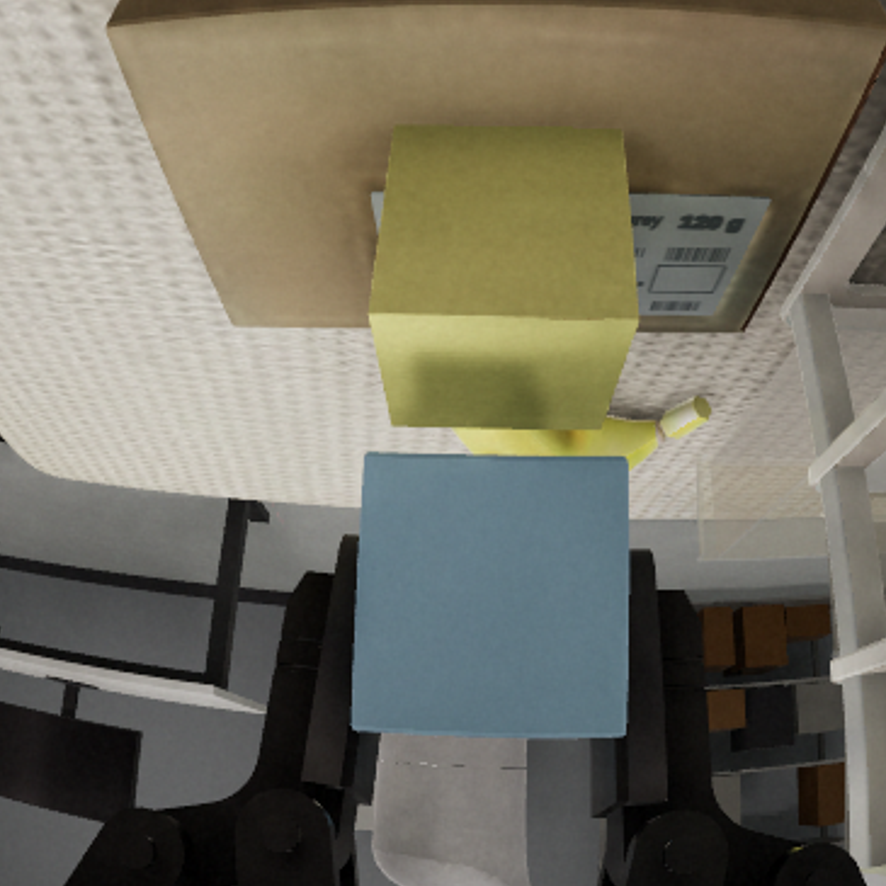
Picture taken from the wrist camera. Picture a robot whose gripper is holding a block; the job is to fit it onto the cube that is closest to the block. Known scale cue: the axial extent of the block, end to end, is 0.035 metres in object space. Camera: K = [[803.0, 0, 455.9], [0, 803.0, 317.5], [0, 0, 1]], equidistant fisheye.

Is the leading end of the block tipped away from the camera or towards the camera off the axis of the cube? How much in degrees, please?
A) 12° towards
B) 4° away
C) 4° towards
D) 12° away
A
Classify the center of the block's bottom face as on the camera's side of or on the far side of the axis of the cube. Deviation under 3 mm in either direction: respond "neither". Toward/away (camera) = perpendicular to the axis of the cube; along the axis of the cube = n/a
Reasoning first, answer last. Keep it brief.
Leading end at [495, 474], cube at [500, 381]
Gap along the axis ≈ 12.5 mm
Pushed straight on, it lands at [497, 397]
Its miss has a component of 16.5 px away from the camera
Scale that way ≈ 3.04 px/mm
Offset = 16.5 / 3.04 = 5.4 mm
=> Far side
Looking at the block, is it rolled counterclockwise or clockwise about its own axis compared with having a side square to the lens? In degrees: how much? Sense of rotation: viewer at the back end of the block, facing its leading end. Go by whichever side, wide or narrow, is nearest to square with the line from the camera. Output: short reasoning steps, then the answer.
Across its leading end, its midline runs from [381, 471] to [610, 475]
Square to the camera, that would run from [381, 471] to [610, 475]
So it's rolled about 0°
=> 0°
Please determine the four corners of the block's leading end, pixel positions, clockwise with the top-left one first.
[362, 450], [629, 454], [596, 491], [395, 487]
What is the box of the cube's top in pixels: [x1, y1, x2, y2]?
[366, 313, 641, 432]
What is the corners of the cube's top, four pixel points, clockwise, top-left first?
[366, 313], [641, 320], [602, 432], [390, 427]
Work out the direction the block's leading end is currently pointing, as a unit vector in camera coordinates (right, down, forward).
[0.03, -0.94, 0.34]
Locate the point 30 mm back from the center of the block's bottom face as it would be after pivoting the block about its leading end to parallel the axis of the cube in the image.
[490, 680]
